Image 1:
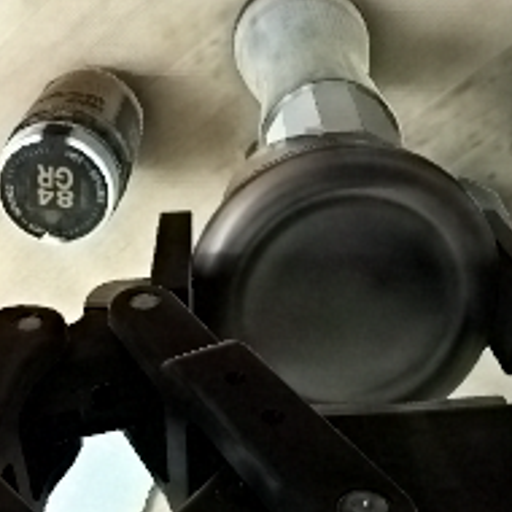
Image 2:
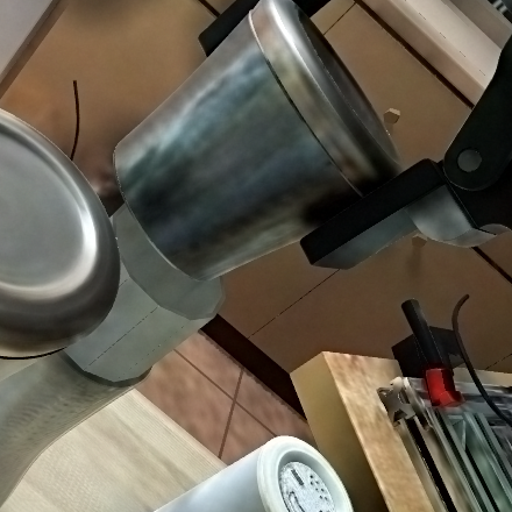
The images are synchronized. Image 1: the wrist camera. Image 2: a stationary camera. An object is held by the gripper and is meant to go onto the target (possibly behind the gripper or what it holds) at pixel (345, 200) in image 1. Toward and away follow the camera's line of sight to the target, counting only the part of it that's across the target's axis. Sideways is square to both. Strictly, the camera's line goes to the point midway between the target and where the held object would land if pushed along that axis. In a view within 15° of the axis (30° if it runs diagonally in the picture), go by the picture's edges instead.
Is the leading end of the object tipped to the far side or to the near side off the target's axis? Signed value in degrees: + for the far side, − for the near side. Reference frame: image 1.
12
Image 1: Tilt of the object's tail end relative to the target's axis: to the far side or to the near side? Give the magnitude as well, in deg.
near side, 12 degrees
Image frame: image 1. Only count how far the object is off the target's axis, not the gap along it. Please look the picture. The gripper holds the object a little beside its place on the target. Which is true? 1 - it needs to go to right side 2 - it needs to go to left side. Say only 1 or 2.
1
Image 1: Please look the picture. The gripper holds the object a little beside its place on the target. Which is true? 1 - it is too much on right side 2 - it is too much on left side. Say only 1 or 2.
2
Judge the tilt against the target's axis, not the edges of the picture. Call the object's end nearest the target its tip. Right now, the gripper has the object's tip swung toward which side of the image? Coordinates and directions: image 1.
Left
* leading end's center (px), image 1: (307, 221)
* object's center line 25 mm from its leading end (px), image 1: (322, 251)
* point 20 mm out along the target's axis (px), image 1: (355, 236)
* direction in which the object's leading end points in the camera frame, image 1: [-0.01, -0.32, 0.95]
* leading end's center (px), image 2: (166, 209)
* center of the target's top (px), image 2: (170, 257)
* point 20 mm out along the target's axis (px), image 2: (214, 217)
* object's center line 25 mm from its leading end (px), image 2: (236, 163)
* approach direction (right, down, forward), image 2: [-0.59, 0.59, 0.55]
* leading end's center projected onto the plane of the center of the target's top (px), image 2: (149, 225)
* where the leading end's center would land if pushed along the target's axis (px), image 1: (305, 207)
